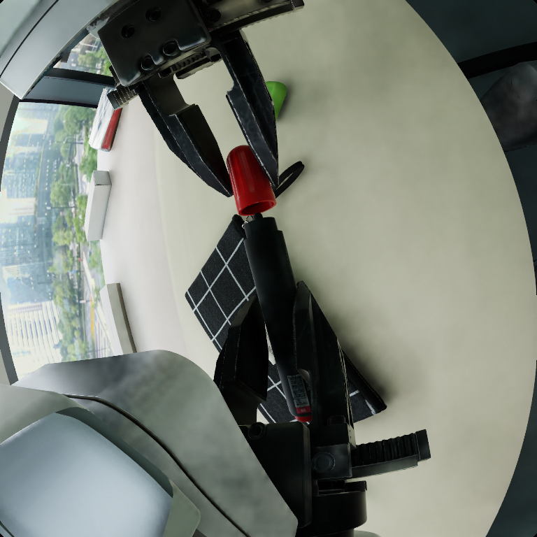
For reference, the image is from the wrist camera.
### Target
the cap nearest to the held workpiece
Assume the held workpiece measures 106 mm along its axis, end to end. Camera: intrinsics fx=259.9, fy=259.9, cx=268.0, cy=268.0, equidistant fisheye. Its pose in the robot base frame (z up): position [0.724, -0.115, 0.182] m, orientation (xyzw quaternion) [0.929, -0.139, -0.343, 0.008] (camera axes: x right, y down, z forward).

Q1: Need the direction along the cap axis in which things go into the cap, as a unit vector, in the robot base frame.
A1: [0.00, 1.00, 0.02]

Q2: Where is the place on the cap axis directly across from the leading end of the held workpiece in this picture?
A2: (258, 212)

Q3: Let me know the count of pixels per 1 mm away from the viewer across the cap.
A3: 0.6

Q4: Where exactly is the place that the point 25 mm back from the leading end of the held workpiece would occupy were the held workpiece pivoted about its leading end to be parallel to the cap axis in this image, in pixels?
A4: (271, 262)

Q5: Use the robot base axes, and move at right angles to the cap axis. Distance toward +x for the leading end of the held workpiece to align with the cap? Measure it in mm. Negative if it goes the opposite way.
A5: -0.1

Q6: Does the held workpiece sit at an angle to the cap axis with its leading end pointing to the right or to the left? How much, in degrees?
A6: right, 1.5°

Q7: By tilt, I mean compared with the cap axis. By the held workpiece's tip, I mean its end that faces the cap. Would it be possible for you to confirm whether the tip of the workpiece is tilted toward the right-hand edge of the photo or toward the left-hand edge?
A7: It is tilted toward the right-hand edge.

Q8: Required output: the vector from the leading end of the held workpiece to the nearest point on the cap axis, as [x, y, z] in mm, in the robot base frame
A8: [-0.1, 0.0, -1.7]

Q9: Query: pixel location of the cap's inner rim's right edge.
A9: (274, 203)

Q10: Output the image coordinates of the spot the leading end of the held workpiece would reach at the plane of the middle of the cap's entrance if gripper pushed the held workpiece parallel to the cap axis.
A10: (255, 208)

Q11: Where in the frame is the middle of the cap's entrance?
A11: (257, 208)

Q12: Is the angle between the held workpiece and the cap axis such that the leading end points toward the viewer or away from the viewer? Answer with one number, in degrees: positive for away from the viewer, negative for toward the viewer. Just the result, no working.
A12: -0.9

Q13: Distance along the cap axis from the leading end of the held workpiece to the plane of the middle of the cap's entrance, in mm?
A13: 2.4 mm

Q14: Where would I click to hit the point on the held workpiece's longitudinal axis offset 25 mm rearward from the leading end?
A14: (269, 262)

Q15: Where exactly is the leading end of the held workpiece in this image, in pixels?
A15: (256, 212)

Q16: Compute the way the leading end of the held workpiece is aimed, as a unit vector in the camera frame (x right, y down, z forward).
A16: [-0.25, -0.97, 0.05]
